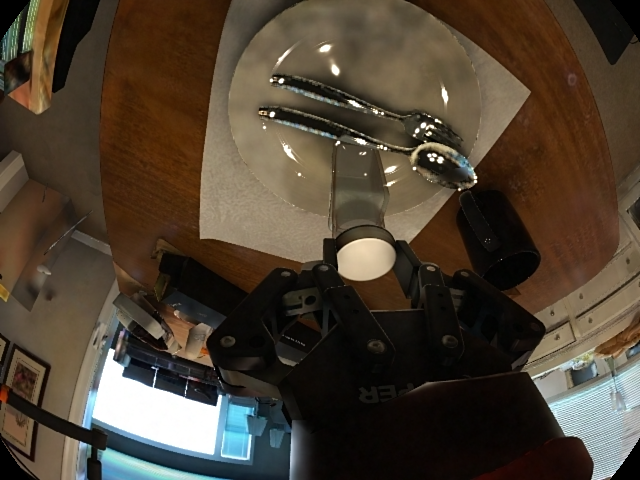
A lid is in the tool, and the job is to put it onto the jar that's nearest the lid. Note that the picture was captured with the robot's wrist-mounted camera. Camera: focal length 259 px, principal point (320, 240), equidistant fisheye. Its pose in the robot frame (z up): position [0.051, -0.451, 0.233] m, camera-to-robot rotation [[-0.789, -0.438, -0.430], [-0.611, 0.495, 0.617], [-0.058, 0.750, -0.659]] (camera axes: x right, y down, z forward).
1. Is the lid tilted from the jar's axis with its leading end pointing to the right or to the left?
Left

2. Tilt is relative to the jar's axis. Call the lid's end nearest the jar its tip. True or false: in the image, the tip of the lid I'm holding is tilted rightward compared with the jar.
False
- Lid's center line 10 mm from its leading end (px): (365, 260)
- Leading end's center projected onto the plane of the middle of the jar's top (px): (362, 239)

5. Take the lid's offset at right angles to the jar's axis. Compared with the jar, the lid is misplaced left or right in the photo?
Right

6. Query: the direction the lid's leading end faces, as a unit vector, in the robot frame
[-0.01, 0.12, -0.99]
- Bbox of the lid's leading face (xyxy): [331, 223, 395, 270]
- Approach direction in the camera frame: [0.06, -0.75, 0.66]
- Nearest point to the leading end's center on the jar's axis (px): (359, 246)

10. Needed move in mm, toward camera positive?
3.2 mm

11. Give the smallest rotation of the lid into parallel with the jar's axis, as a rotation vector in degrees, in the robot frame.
[-7, -1, 0]
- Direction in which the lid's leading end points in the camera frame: [-0.01, -0.68, 0.73]

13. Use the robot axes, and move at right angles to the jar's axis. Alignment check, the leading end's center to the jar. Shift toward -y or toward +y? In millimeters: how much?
-y, 0.4 mm
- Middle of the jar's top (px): (359, 236)
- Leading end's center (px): (363, 249)

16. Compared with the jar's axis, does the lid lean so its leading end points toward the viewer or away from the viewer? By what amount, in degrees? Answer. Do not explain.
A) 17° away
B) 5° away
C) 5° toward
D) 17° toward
B

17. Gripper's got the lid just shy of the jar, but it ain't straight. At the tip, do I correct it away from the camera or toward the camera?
Toward
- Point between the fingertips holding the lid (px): (363, 251)
